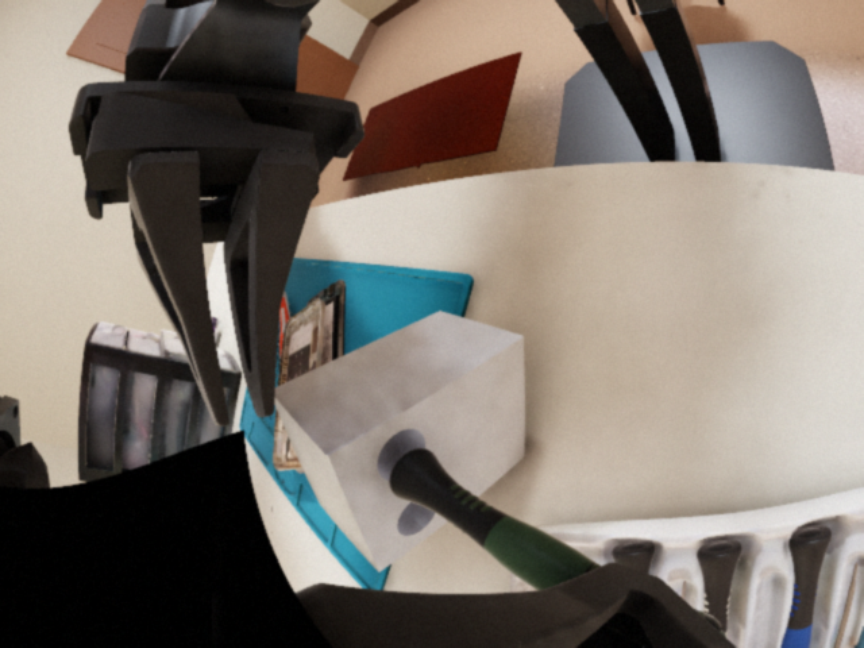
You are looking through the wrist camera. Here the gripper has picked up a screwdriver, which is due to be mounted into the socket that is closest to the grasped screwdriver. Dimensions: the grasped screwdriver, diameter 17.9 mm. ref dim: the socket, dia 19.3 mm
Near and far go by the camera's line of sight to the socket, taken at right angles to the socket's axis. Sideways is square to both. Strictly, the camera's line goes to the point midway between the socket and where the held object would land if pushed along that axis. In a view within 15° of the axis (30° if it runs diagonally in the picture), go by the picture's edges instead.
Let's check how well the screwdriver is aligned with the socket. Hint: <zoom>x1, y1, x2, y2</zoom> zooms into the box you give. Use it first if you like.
<zoom>310, 400, 550, 640</zoom>
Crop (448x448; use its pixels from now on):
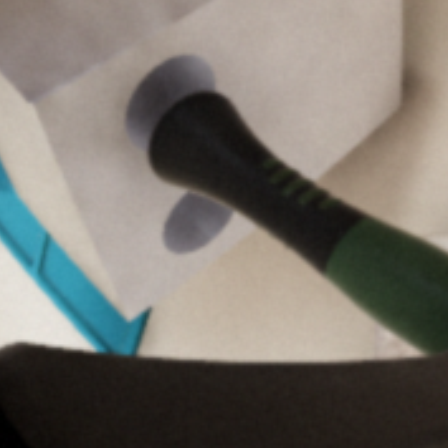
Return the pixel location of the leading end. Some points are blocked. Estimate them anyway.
(183, 131)
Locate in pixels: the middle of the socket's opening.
(172, 104)
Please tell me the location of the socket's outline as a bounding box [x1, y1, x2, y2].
[125, 54, 215, 152]
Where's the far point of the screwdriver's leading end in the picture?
(208, 149)
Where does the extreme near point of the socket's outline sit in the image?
(141, 80)
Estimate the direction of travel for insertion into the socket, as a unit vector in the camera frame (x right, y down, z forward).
[-0.65, -0.22, 0.72]
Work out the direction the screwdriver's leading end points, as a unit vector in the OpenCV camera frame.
[-0.66, -0.22, 0.72]
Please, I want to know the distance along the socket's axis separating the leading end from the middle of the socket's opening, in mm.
4.4 mm
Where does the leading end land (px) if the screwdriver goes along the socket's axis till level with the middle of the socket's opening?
(168, 119)
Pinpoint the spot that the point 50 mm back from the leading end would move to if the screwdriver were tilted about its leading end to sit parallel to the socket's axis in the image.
(423, 298)
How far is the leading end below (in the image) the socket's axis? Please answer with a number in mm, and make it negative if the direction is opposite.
2.5
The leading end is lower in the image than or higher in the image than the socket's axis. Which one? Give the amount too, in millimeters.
lower, 2.5 mm
